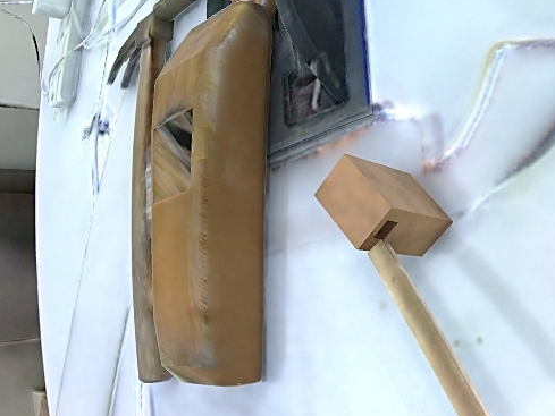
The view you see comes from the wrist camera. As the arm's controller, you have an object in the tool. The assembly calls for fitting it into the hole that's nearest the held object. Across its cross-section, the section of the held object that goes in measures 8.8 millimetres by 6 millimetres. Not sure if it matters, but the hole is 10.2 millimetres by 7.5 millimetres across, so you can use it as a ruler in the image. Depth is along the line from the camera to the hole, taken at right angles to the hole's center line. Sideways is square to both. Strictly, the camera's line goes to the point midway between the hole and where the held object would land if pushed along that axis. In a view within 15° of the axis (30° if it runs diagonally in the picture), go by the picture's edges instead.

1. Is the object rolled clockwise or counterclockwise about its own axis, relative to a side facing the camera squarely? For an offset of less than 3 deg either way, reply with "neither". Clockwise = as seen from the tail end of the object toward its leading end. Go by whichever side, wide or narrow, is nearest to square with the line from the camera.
Counterclockwise

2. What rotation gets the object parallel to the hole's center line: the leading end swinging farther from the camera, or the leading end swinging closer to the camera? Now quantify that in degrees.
Closer, 8 deg

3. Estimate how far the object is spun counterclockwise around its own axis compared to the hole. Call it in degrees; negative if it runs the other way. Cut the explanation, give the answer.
-8

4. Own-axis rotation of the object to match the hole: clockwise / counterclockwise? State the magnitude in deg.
Counterclockwise, 8 deg
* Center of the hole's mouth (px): (385, 230)
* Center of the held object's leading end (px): (378, 248)
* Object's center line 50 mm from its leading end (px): (434, 344)
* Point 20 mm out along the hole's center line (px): (413, 264)
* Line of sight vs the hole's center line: 61 deg
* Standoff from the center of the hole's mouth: 3.7 mm
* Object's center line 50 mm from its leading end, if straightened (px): (450, 341)
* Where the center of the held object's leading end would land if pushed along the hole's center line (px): (373, 242)
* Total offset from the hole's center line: 7.1 mm
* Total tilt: 10 deg
